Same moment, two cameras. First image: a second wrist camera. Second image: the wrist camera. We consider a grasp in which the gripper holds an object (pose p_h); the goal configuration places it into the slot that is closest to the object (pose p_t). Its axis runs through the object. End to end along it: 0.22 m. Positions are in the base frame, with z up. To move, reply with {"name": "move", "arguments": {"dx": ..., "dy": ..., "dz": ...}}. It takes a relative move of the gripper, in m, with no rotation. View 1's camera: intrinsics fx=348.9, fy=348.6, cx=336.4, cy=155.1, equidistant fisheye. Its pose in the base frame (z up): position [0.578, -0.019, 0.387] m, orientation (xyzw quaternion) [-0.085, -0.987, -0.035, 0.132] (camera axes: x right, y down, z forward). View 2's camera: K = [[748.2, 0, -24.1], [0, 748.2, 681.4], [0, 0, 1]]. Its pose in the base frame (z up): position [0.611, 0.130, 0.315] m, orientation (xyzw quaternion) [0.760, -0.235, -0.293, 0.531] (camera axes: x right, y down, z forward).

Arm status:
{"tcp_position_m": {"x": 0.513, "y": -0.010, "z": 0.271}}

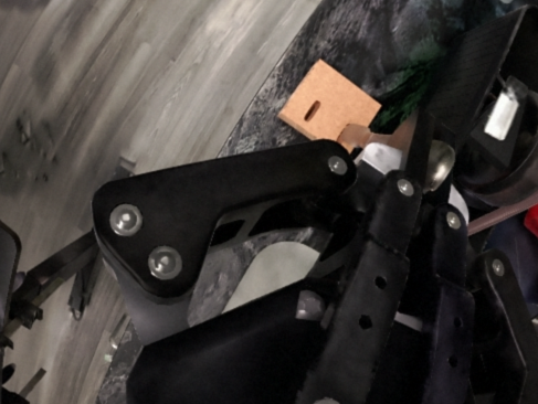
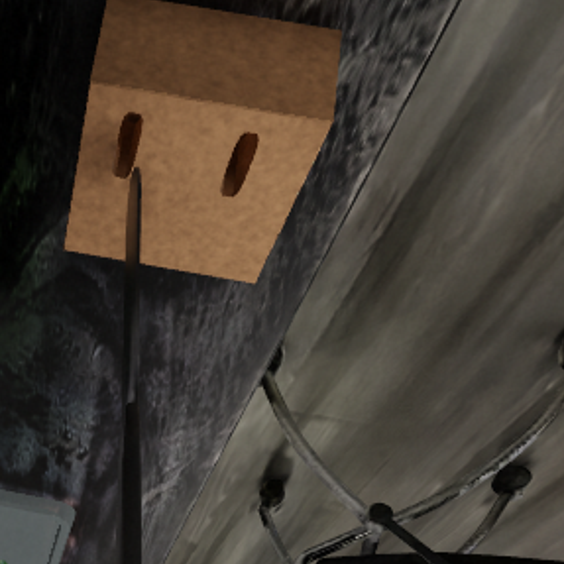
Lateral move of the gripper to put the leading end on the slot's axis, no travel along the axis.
{"name": "move", "arguments": {"dx": -0.002, "dy": 0.003, "dz": 0.000}}
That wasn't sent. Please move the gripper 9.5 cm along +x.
{"name": "move", "arguments": {"dx": 0.095, "dy": 0.000, "dz": 0.000}}
